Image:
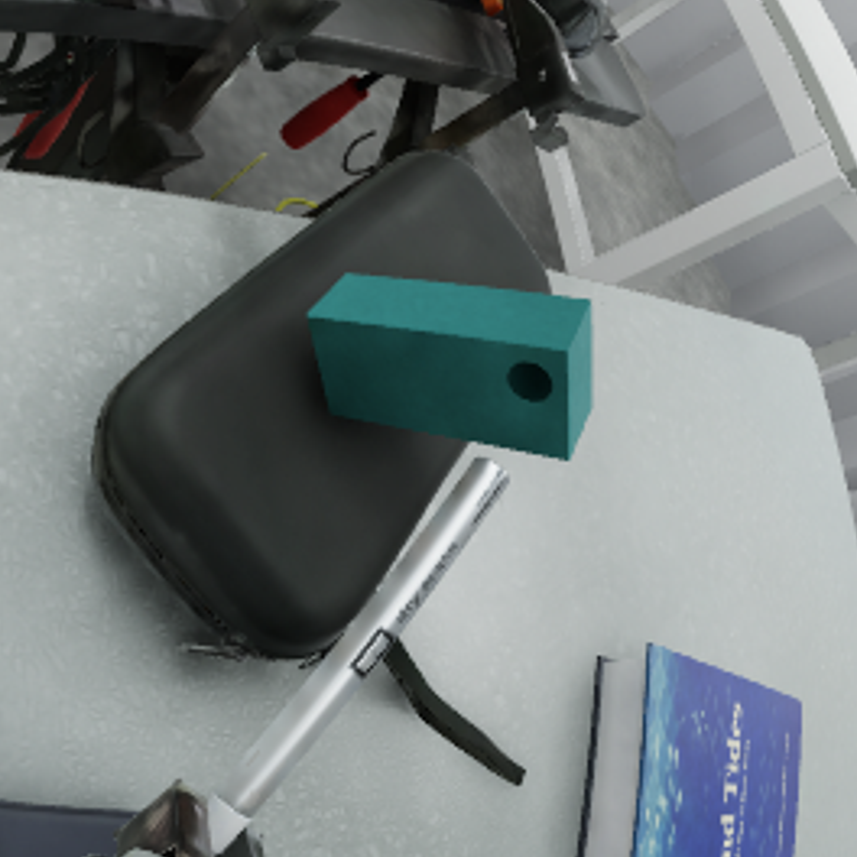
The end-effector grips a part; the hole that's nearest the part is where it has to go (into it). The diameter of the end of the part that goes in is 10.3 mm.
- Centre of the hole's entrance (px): (529, 382)
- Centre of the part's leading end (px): (493, 468)
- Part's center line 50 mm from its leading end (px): (368, 638)
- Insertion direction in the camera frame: [0.56, -0.59, 0.58]
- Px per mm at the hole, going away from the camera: 3.0
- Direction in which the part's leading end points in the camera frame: [0.63, -0.75, 0.21]
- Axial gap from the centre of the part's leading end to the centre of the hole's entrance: 25.3 mm
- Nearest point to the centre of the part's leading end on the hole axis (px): (496, 444)
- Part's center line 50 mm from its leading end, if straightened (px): (402, 626)
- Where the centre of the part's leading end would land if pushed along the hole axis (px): (526, 406)
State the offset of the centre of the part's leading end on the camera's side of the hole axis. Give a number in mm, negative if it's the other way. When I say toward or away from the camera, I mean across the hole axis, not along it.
-7.7
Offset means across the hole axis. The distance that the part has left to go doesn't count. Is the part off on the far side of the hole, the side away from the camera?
Yes
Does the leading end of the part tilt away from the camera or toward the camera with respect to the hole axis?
Toward
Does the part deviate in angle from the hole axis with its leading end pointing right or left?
Right
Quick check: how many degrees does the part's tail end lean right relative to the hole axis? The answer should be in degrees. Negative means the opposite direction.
-6
